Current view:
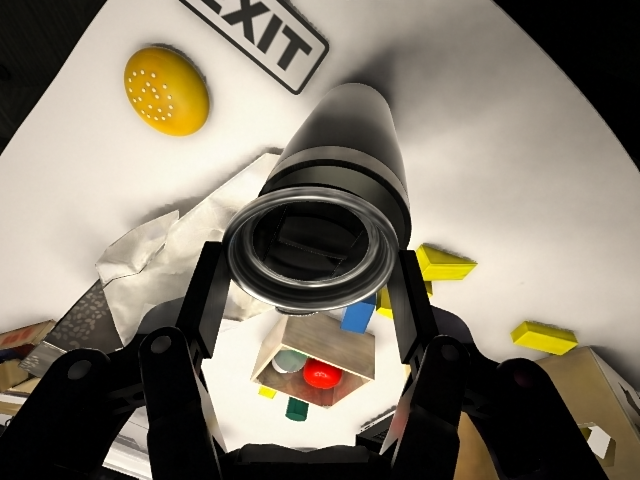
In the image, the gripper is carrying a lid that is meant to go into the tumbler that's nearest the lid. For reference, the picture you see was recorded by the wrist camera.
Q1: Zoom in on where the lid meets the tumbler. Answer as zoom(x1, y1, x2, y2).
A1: zoom(180, 80, 500, 400)
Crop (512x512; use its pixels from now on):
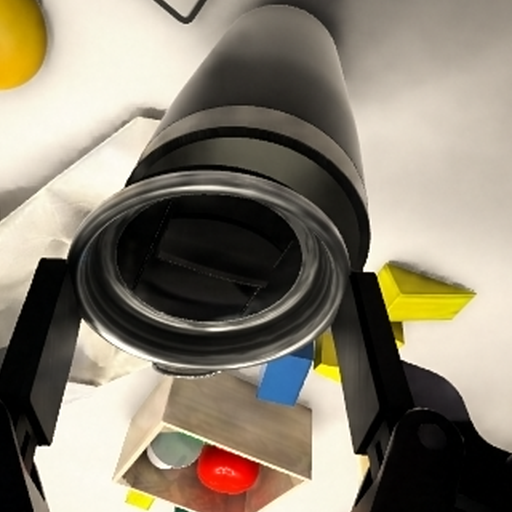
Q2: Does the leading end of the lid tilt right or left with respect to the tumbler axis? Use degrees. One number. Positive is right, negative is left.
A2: -9
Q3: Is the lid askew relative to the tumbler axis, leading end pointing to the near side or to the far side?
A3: near side
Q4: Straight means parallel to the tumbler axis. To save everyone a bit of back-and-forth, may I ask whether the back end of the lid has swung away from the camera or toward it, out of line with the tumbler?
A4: Away
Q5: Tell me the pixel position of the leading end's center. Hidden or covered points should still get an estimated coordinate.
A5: x=209, y=261
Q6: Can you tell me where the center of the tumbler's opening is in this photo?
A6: x=239, y=243
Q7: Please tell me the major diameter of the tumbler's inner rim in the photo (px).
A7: 233 px
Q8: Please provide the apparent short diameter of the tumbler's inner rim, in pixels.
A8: 182 px
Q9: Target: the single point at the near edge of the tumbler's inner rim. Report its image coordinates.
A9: x=266, y=140
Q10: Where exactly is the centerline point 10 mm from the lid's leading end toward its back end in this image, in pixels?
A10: x=208, y=289
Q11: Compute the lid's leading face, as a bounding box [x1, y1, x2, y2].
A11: [88, 160, 329, 332]
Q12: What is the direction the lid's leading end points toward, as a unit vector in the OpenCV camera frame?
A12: [0.00, -0.71, 0.71]
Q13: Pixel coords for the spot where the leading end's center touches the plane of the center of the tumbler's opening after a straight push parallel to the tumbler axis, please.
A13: x=215, y=239
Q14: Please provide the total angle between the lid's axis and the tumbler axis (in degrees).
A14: 10°
